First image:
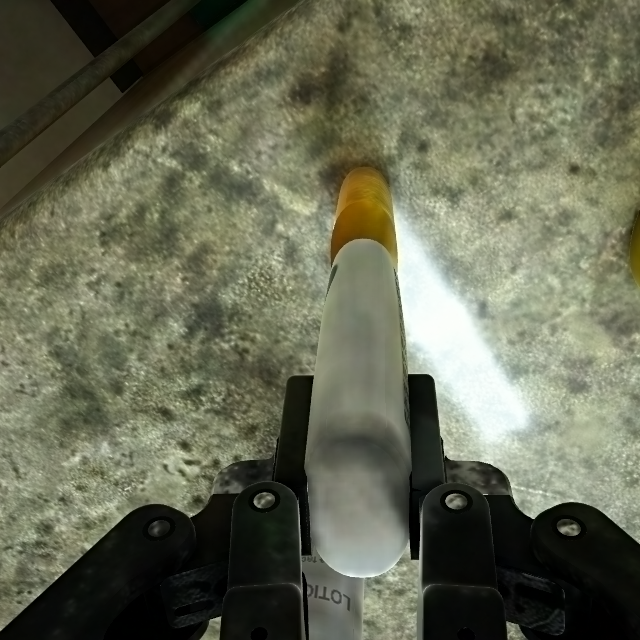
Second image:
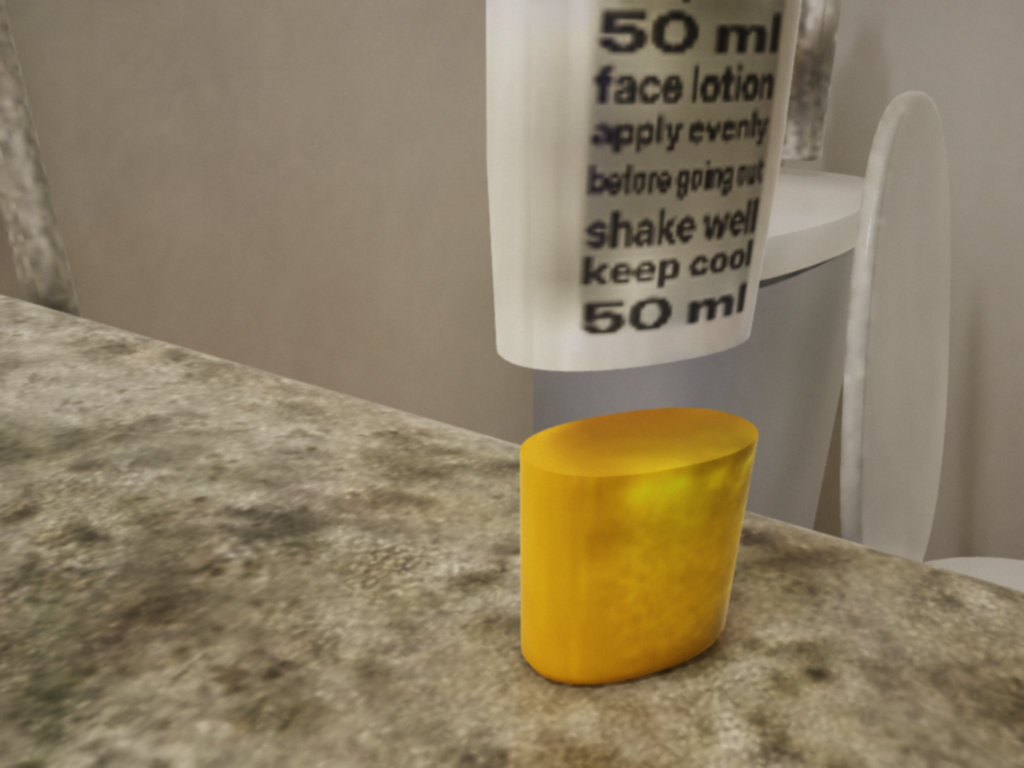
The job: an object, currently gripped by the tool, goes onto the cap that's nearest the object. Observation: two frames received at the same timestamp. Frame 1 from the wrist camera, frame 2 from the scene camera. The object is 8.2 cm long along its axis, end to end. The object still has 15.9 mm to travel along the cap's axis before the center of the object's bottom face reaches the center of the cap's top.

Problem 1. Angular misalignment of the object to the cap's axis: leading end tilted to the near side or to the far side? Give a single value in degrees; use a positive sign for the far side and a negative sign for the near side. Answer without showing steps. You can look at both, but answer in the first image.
-0.9
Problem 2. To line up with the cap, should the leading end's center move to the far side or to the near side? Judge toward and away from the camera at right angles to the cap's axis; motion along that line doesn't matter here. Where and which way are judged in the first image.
Near side
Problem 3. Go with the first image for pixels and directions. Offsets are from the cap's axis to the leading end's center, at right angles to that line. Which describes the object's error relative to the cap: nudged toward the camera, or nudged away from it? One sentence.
It's nudged away from the camera.
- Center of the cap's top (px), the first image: (364, 261)
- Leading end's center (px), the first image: (364, 299)
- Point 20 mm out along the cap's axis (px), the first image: (363, 293)
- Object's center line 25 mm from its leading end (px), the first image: (363, 348)
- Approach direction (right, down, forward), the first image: [0.06, -0.51, 0.86]
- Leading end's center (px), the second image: (627, 339)
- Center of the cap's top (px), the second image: (642, 439)
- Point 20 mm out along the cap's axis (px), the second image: (654, 308)
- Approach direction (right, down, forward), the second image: [-0.03, 0.94, 0.35]
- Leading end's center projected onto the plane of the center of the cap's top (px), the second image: (619, 444)
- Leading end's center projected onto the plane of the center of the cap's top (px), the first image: (365, 274)
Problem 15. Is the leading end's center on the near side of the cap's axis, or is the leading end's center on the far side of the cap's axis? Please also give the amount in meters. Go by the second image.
0.0026 m to the near side
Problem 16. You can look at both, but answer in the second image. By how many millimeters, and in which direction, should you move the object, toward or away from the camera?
2.6 mm away from the camera
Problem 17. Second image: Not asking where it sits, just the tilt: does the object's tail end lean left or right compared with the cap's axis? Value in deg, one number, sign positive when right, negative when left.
-0.7
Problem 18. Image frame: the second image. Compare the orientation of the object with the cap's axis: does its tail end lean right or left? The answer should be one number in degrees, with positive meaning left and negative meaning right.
+0.7
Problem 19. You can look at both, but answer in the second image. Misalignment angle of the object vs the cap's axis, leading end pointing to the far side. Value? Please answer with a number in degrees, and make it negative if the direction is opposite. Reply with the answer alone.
+0.5
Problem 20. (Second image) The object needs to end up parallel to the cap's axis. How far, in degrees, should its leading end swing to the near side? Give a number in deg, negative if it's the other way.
+0.5
